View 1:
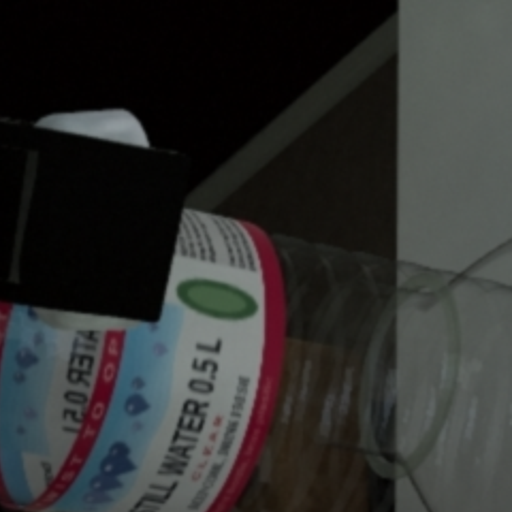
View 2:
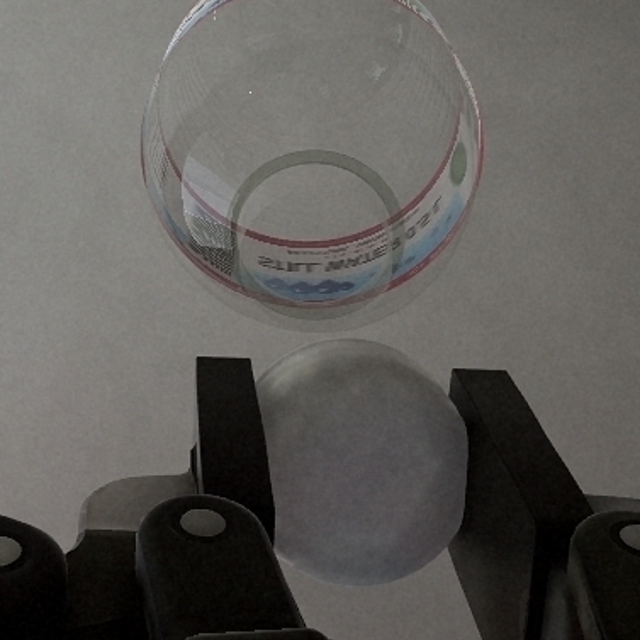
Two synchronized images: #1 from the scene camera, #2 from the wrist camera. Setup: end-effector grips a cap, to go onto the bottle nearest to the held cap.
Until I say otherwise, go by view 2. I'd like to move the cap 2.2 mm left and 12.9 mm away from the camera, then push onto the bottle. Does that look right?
No. That move goes the wrong way. Swing the cap's tail end 6° left and 14° away from the camera, pivoting on its leading end. Move the cap 2.2 mm left and 12.9 mm toward the camera. Then guide it straight on.
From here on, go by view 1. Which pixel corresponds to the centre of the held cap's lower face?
[130, 219]
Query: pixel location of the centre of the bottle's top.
[336, 361]
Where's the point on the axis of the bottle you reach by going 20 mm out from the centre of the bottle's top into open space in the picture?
[199, 332]
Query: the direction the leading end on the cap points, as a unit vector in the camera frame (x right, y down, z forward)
[0.93, -0.04, 0.38]
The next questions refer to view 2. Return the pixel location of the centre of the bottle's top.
[315, 262]
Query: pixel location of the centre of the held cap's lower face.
[345, 448]
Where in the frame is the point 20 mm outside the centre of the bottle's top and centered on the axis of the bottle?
[318, 318]
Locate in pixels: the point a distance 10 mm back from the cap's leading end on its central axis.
[356, 471]
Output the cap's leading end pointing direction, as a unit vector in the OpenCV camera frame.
[0.02, -0.02, 1.00]
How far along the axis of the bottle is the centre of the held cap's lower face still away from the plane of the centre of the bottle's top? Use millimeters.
31.3 mm
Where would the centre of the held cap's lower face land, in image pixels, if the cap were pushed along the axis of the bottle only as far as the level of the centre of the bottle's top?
[336, 341]
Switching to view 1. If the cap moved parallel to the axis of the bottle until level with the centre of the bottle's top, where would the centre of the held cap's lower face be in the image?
[345, 265]
